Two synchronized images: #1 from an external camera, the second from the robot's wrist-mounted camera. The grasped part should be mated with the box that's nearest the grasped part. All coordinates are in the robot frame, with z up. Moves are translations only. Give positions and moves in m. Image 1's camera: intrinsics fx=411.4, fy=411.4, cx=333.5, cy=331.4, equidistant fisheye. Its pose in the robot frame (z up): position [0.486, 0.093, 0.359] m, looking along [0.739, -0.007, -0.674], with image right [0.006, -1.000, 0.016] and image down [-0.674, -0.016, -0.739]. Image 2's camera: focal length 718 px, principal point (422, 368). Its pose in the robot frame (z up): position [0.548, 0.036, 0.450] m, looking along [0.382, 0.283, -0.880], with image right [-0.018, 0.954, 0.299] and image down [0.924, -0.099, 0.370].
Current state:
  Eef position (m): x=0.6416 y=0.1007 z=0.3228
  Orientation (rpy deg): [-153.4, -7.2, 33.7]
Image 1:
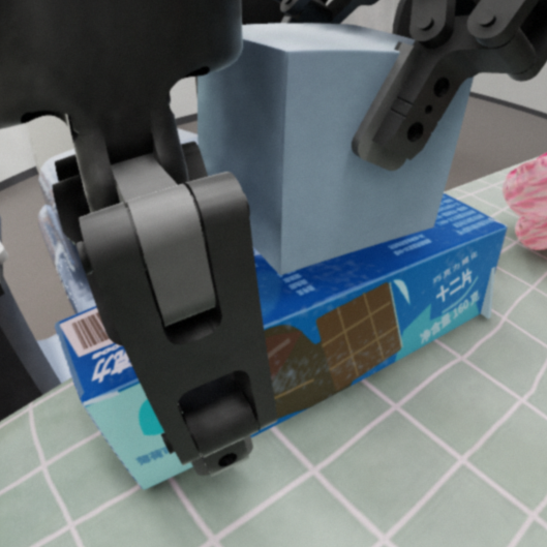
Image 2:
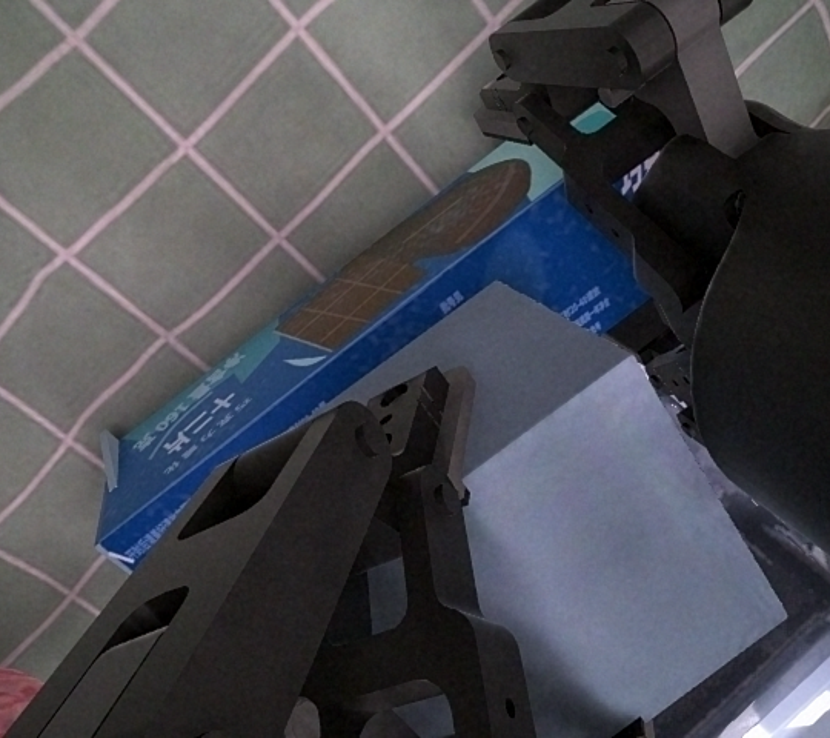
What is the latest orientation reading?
[-153.4, -7.2, 33.7]
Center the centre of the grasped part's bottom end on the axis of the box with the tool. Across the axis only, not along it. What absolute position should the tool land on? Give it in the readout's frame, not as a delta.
x=0.6230 y=0.0996 z=0.3228
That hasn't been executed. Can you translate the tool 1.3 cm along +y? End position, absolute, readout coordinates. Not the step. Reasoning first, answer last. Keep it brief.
Now at x=0.6416 y=0.1007 z=0.3228
Move by x=0.0000 y=0.0130 z=0.0000
x: 0.6416 + 0.0000 = 0.6416
y: 0.1007 + 0.0130 = 0.1137
z: 0.3228 + 0.0000 = 0.3228
Final answer: x=0.6416 y=0.1137 z=0.3228
